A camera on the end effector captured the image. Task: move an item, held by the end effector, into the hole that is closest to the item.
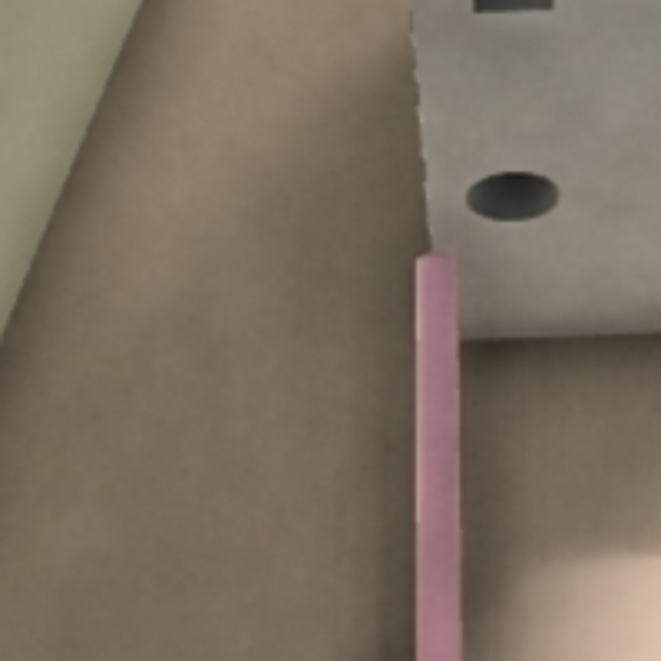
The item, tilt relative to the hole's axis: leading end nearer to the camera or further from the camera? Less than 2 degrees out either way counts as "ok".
nearer

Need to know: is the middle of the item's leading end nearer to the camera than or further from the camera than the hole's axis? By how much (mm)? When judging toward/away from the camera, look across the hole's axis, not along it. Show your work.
Leading end at [436, 255], hole at [512, 197]
Gap along the axis ≈ 2.4 mm
Pushed straight in, it lands at [436, 237]
Its miss has a component of 37.8 px further from the camera
Scale that way ≈ 4.7 px/mm
Offset = 37.8 / 4.7 = 8.0 mm
Final answer: further, 8.0 mm

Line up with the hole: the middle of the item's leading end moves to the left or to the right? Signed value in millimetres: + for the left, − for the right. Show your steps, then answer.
Leading end at [436, 255], hole at [512, 197]
Gap along the axis ≈ 2.4 mm
Pushed straight in, it lands at [436, 237]
Its miss has a component of 77.3 px to the left
Scale that way ≈ 9.18 px/mm
Offset = 77.3 / 9.18 = 8.4 mm
Final answer: -8.4

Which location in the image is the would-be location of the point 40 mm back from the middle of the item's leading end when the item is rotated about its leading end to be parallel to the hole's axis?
[433, 605]

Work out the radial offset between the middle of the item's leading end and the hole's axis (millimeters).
11.7 mm
